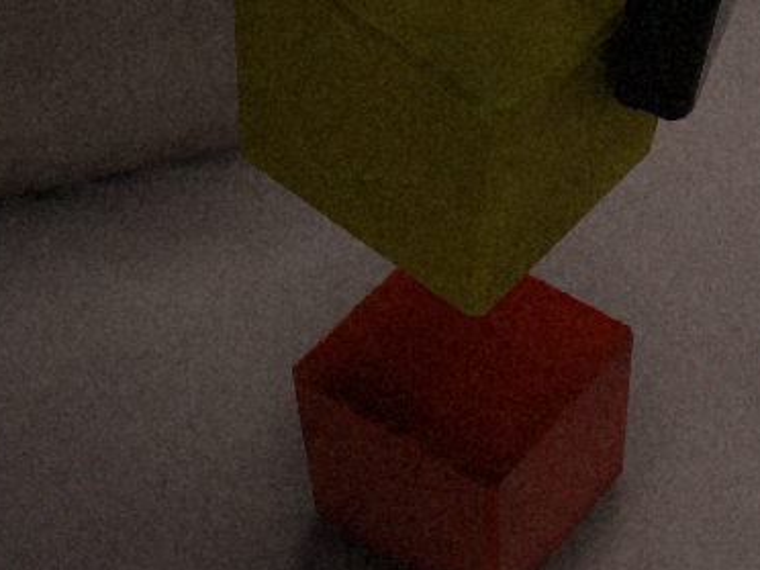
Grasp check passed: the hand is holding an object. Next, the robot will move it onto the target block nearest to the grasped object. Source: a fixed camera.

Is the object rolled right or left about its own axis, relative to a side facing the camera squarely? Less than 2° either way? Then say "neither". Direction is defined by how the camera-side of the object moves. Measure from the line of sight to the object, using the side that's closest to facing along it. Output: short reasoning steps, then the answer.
Across its leading end, its midline runs from [333, 73] to [570, 235]
Square to the camera, that would run from [296, 132] to [599, 173]
So it's rolled about 34° left
=> left
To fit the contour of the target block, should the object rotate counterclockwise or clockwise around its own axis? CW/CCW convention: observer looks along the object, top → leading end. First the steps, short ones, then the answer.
Across its leading end, its midline runs from [333, 73] to [570, 235]
Matched to the target block, that would run from [329, 76] to [573, 232]
So it's rolled about 2° clockwise
=> counterclockwise
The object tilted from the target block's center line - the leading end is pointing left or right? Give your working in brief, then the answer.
Leading end at [449, 153]
10 mm back along its center line: [457, 82]
If it were straight, that would be at [446, 74]
The difference has a component of 11.3 px right
At about 10.57 px/mm, that's 11.3 / 10.57 = 1.1 mm
Its top leans asin(1.1 / 10) = 6° that way, so its leading end points left
=> left
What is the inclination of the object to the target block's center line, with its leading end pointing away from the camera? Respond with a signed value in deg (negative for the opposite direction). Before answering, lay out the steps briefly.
If it were straight, the object would be seen about 47° from end-on
It's seen about 42° from end-on
Its top leans 47 - 42 = 5° closer to the camera, so its leading end points farther from the camera
=> 5
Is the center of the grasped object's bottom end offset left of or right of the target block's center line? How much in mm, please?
left, 0.7 mm
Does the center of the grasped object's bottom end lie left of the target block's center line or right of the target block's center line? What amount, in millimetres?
left, 0.7 mm
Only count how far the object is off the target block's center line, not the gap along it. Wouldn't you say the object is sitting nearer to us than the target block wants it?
Yes
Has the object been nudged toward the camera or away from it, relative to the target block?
Toward it
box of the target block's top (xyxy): [283, 220, 640, 490]
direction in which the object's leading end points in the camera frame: [-0.16, 0.50, 0.85]
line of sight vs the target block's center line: 41°
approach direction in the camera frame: [-0.05, 0.59, 0.81]
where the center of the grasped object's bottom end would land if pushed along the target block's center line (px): [459, 361]
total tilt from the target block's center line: 8°
